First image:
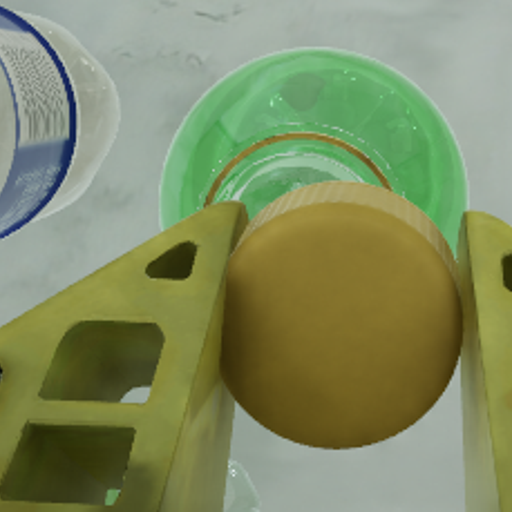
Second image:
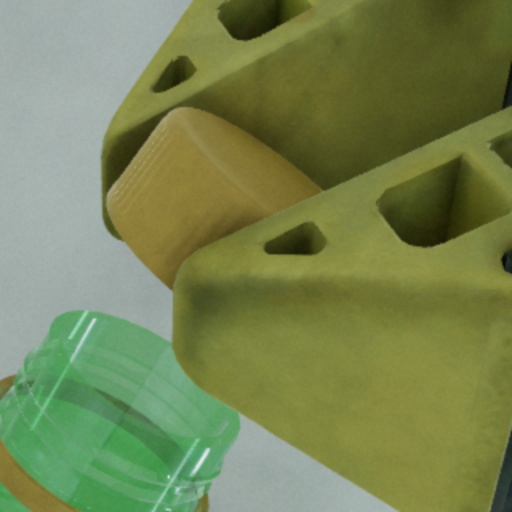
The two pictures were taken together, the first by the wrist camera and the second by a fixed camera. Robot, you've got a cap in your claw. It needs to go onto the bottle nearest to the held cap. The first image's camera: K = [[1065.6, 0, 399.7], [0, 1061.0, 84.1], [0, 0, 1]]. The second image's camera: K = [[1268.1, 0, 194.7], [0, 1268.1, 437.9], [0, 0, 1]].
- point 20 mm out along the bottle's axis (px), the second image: x=235, y=232
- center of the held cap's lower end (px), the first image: x=342, y=297
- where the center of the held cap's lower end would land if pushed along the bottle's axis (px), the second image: x=162, y=352
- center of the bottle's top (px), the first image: x=295, y=245
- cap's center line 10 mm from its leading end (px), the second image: x=264, y=203
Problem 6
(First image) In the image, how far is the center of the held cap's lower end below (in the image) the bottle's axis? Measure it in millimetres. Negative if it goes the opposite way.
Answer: 4.9
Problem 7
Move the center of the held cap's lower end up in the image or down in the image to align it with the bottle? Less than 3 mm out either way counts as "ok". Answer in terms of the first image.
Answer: up
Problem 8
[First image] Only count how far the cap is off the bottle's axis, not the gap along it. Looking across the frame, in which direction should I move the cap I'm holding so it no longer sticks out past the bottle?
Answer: To the left.
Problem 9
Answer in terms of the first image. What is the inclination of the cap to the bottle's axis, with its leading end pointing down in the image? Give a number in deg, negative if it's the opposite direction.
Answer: -5
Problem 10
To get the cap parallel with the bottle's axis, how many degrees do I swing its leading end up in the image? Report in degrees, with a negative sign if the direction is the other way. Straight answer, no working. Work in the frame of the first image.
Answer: -5
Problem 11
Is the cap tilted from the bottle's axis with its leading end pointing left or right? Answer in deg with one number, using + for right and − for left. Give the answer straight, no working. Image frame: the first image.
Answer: 2
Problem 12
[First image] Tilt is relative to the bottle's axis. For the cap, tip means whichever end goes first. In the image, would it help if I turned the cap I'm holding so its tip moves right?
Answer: No
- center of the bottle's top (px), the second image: x=147, y=376
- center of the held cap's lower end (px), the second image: x=213, y=270
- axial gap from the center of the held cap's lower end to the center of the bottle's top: 12.2 mm
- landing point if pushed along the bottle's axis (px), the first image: x=344, y=280
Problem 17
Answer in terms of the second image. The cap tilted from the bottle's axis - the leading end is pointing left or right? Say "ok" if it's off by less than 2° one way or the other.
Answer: left
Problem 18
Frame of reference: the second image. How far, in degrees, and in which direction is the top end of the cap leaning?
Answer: 6° to the right
